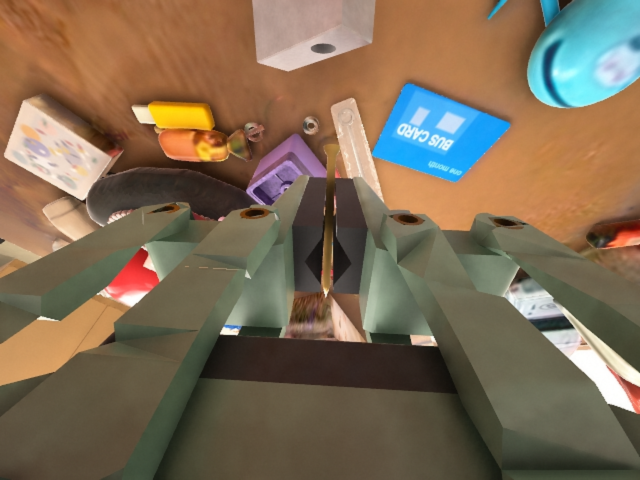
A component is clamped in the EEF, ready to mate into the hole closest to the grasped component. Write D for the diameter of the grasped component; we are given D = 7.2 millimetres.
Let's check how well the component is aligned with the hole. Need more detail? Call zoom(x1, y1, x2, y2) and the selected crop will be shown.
zoom(200, 0, 480, 280)
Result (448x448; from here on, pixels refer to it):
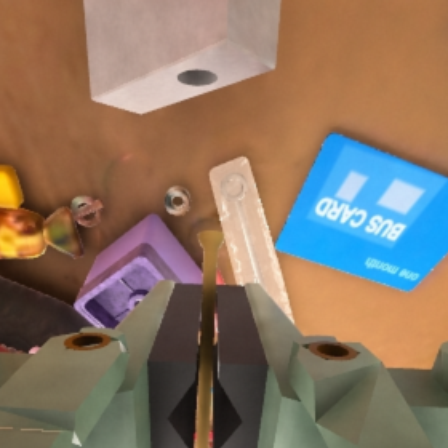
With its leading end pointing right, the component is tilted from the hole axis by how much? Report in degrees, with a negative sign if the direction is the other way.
1
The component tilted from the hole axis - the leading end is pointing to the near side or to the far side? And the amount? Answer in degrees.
16° to the far side
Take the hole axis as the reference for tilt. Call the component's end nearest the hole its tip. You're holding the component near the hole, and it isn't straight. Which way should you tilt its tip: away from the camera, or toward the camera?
toward
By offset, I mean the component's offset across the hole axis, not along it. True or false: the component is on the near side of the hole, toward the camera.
True
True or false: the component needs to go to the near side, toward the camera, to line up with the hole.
False
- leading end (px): (211, 234)
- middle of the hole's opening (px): (197, 78)
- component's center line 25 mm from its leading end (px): (207, 327)
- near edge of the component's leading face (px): (211, 230)
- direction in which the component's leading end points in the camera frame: [0.04, -0.99, -0.11]
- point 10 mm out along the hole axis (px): (196, 127)
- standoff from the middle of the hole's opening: 35.1 mm
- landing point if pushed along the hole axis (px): (216, 72)
